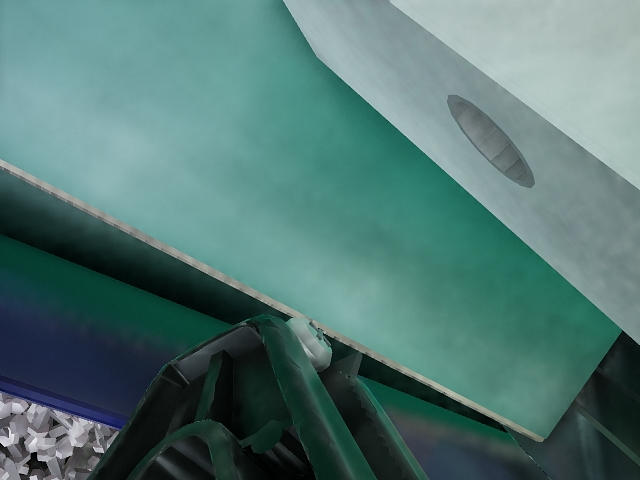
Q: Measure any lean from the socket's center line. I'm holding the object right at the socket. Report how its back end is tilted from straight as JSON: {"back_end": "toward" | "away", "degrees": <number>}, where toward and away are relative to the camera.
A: {"back_end": "away", "degrees": 5}

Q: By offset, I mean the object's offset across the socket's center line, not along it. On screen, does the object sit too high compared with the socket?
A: No

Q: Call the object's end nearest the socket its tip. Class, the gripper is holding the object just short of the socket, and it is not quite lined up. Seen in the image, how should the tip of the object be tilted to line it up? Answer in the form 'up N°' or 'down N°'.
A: up 3°

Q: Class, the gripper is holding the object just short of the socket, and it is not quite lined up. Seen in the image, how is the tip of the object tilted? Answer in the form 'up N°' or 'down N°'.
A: down 3°

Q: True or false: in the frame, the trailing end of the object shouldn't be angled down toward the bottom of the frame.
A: False
